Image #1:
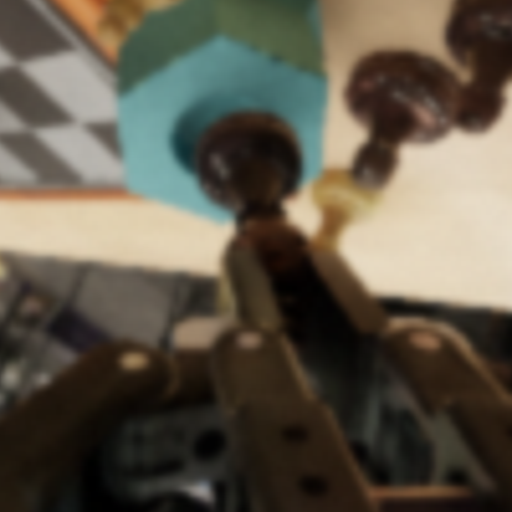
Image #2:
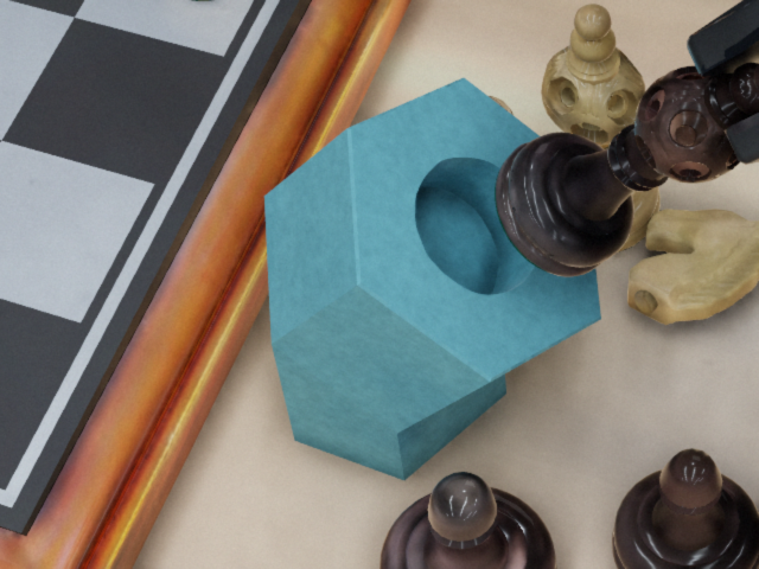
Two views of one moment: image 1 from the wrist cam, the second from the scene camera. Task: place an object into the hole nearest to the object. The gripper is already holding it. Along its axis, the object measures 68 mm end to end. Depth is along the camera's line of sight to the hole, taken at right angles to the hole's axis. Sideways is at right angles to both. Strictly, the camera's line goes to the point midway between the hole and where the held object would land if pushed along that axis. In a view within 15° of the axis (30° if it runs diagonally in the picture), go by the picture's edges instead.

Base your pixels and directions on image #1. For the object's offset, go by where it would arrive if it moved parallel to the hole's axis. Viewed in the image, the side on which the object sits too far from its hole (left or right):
Right
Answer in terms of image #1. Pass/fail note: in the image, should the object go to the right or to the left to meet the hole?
To the left
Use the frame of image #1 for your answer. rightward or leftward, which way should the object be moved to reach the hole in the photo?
leftward
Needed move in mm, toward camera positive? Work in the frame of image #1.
-4.8 mm
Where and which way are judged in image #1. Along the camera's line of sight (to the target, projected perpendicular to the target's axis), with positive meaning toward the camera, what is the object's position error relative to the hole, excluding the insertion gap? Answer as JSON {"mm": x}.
{"mm": 4.8}
